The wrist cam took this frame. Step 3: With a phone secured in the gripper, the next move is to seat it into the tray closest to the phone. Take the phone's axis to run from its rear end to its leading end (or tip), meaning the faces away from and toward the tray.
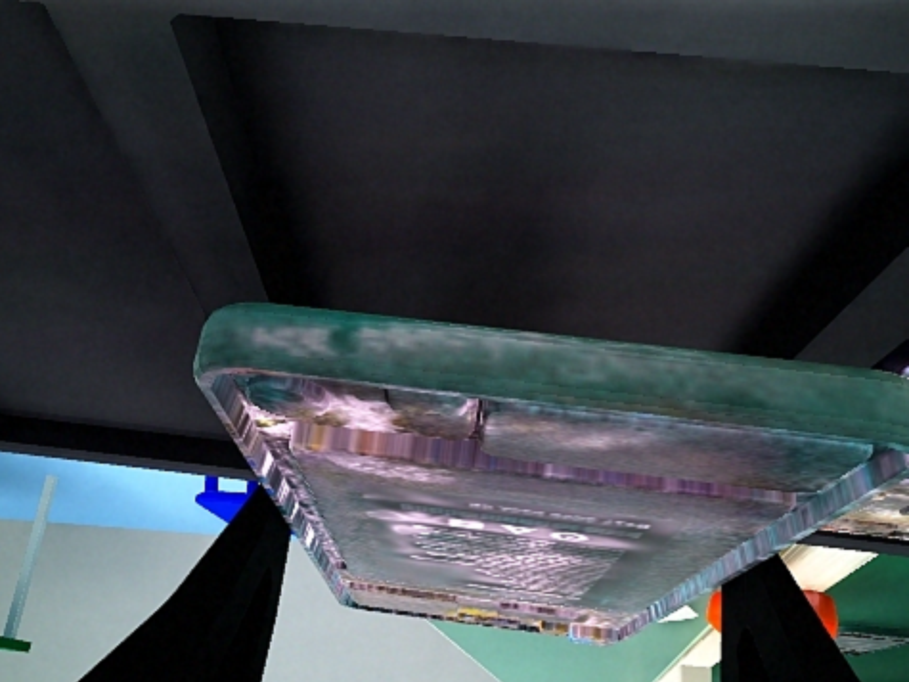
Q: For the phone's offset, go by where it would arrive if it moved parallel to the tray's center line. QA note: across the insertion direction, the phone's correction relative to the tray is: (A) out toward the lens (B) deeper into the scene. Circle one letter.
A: A
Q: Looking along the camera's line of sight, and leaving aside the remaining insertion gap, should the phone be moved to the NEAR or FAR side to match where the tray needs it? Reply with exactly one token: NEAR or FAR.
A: NEAR
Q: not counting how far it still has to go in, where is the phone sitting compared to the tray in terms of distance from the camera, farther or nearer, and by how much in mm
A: farther, 6 mm
